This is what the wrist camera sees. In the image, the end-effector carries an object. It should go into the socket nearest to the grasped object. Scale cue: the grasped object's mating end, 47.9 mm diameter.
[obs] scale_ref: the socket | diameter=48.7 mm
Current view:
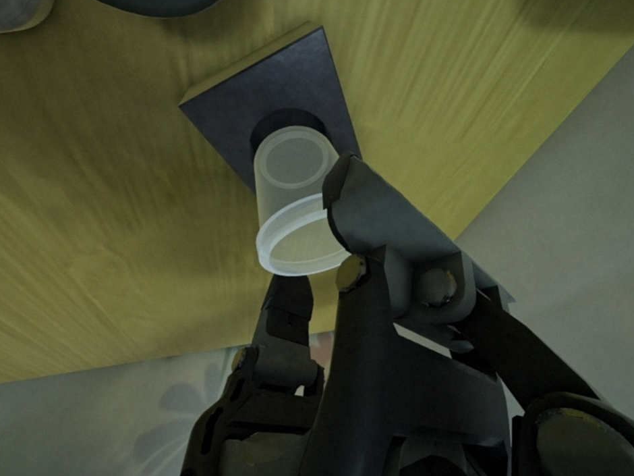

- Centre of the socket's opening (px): [293, 154]
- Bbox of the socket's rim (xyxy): [249, 107, 333, 189]
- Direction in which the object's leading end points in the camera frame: [-0.33, -0.84, 0.43]
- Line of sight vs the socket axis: 26.0°
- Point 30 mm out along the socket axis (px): [301, 181]
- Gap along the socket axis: 9 mm
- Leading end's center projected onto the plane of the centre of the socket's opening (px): [292, 153]
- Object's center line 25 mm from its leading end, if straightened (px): [301, 185]

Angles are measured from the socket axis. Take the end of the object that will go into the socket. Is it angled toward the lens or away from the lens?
Toward the lens

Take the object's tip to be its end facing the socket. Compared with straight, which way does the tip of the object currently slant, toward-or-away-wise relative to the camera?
Toward the camera

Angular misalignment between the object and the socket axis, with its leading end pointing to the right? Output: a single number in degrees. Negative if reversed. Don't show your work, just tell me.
-2.7

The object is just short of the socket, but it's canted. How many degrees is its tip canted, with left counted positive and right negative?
+2.7°
